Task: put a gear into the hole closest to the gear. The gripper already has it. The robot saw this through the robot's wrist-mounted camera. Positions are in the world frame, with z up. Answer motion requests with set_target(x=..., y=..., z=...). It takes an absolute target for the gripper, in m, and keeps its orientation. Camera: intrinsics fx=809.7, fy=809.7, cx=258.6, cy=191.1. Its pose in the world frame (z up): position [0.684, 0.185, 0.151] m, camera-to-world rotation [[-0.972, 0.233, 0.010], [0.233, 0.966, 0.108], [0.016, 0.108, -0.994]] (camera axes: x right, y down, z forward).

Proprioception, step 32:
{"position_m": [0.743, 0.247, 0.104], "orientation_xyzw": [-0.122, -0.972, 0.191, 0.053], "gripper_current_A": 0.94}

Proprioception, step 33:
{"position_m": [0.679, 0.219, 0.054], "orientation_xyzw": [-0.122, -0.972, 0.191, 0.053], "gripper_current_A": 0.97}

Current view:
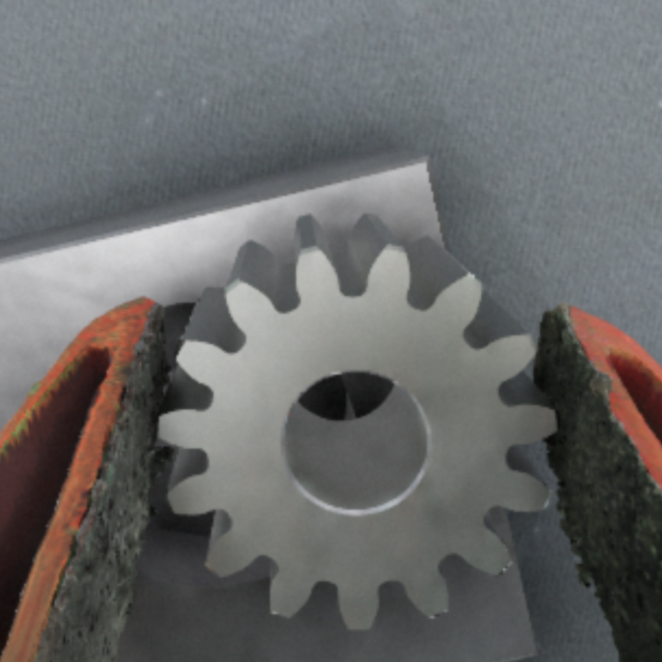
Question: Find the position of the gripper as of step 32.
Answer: [0.743, 0.247, 0.104]
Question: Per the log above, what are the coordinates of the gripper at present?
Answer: [0.679, 0.219, 0.054]
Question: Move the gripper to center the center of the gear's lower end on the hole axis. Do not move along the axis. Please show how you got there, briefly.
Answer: Now at [0.679, 0.219, 0.054]
Move by [0.022, 0.013, 0.000]
x: 0.679 + 0.022 = 0.701
y: 0.219 + 0.013 = 0.232
z: 0.054 + 0.000 = 0.054
Final answer: set_target(x=0.701, y=0.232, z=0.054)
